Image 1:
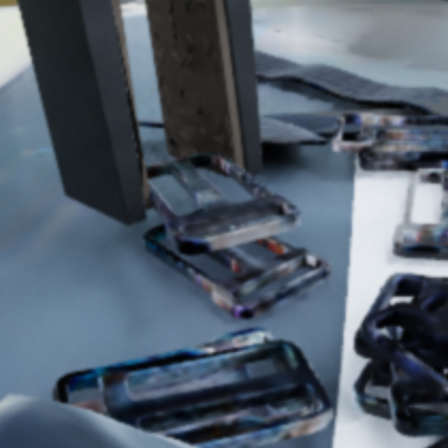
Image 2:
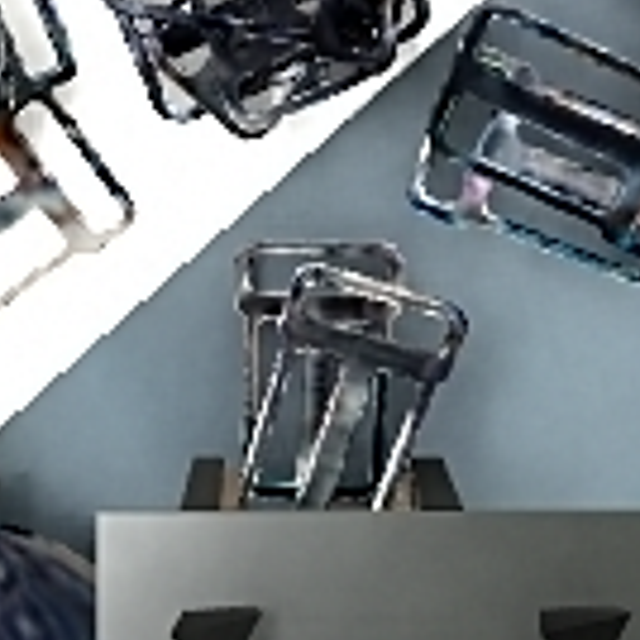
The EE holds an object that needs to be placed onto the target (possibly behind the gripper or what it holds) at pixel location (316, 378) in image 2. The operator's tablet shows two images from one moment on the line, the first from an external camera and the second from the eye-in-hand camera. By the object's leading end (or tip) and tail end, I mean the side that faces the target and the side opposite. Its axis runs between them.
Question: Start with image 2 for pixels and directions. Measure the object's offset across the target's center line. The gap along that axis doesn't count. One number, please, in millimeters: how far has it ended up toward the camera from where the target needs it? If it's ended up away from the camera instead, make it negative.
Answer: -2.4 mm
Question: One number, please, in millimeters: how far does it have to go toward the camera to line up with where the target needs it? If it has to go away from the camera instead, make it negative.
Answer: +2.4 mm
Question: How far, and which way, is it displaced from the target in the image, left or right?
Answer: 2.4 mm right
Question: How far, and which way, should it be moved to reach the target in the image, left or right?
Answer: 2.4 mm left
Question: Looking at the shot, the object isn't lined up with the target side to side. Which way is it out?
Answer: Right
